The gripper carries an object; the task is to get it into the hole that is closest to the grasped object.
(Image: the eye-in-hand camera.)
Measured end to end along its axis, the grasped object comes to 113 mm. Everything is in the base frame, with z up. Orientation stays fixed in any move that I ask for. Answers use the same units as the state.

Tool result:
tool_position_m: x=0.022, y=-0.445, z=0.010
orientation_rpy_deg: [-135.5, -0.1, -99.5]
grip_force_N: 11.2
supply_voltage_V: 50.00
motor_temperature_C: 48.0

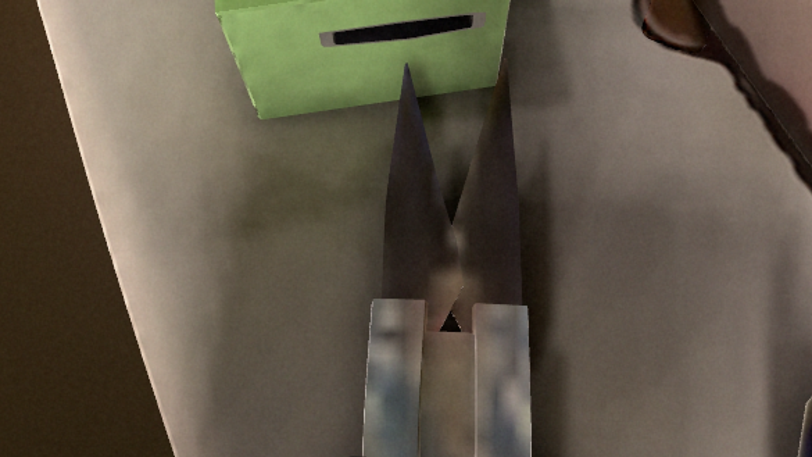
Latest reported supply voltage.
50.00 V
